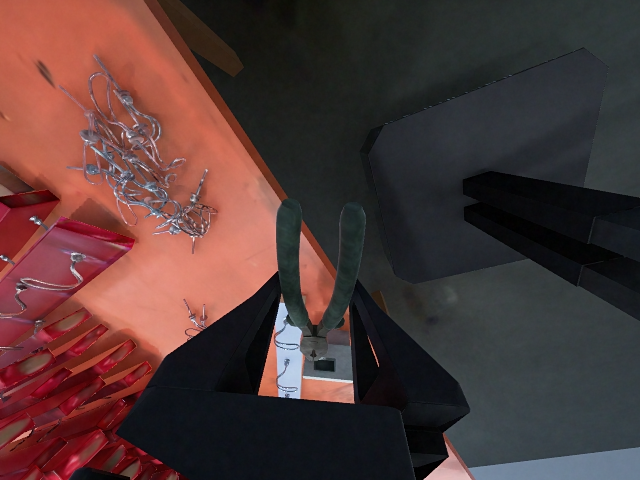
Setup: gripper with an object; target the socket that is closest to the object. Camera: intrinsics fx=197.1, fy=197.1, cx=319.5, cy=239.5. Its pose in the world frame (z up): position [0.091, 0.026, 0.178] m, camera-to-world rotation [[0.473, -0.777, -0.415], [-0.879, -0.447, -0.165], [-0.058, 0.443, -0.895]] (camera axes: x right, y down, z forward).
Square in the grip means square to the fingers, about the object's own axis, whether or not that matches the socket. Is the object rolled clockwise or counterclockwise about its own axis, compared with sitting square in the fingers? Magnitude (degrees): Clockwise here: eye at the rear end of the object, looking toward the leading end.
Counterclockwise, 1°
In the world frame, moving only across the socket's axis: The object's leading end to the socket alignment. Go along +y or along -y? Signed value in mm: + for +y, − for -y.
-11.7
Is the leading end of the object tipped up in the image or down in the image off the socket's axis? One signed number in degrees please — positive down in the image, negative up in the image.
11
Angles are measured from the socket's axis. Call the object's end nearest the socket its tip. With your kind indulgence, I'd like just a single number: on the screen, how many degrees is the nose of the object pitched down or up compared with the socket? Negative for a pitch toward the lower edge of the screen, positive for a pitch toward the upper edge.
-11°
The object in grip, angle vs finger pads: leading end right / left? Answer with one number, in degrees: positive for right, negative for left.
3
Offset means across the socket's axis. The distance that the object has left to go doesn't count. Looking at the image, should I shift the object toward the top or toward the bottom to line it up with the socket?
Shift it toward the bottom of the image.
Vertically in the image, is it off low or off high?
High
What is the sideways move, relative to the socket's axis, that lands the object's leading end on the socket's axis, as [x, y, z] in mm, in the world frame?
[4.4, -11.7, 1.7]
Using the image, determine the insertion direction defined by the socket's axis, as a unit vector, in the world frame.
[-0.84, -0.38, -0.40]
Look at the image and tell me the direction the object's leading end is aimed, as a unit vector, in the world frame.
[-0.89, -0.41, -0.21]
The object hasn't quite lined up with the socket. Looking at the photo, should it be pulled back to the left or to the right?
It should be pulled back to the right.
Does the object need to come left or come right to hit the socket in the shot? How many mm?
Right, 12.3 mm
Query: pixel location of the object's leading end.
(313, 358)
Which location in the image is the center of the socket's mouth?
(324, 364)
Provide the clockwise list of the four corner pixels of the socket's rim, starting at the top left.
(314, 356), (335, 358), (335, 372), (313, 369)
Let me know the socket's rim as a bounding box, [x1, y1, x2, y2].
[313, 356, 335, 372]
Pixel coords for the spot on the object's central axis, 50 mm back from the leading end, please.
(314, 333)
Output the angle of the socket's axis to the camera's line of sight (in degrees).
9°
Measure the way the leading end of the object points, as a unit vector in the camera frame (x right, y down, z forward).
[-0.05, 0.78, 0.62]
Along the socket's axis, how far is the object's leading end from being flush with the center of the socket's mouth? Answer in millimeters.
Unclear from nearly end-on: roughly 0 to 18 mm. A look from the side would help.
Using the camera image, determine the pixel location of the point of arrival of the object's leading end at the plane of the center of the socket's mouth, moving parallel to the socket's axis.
(313, 360)
